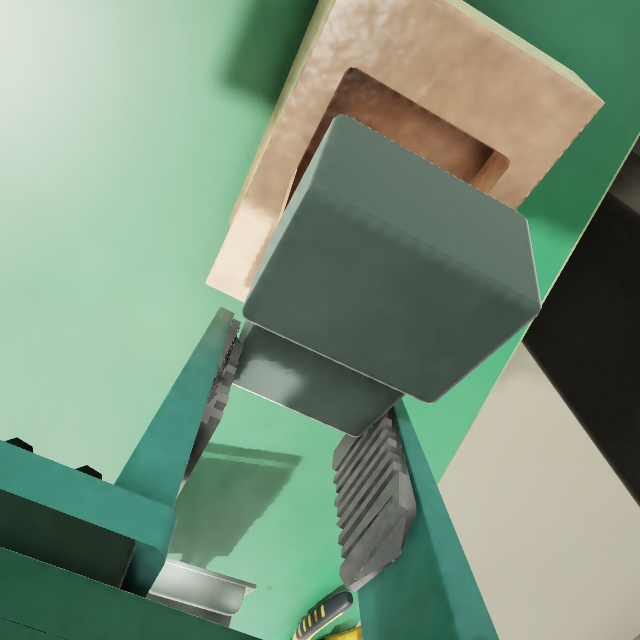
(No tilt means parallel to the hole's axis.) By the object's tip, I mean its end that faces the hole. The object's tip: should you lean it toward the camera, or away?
away

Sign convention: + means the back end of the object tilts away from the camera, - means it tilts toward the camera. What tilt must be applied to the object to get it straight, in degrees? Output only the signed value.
-7

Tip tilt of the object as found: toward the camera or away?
As found, the tip is tilted 7° toward the camera.

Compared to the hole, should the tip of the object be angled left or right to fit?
Left.
